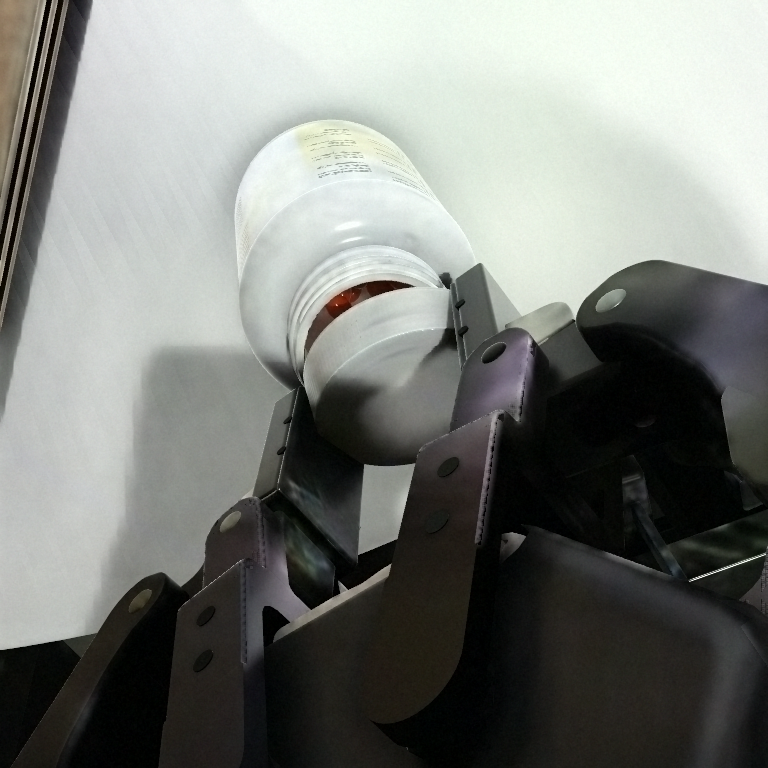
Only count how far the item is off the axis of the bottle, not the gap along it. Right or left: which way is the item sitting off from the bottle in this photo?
right
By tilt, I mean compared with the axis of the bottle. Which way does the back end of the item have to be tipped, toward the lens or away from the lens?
Toward the lens
